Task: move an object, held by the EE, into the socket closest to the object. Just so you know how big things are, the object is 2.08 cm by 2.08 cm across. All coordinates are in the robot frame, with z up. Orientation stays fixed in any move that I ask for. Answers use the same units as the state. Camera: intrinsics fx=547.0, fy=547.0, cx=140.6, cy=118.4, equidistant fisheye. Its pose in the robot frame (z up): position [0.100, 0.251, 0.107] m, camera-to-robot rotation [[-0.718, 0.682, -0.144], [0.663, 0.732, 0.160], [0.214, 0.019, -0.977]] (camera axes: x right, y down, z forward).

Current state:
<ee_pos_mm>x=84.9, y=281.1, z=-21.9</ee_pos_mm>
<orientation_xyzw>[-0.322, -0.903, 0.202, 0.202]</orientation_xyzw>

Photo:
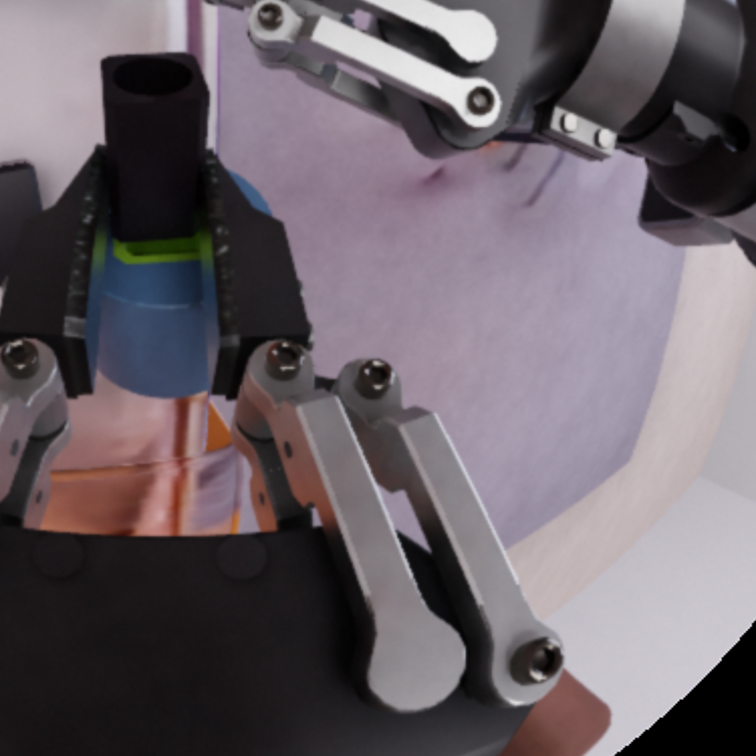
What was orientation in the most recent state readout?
[-0.322, -0.903, 0.202, 0.202]
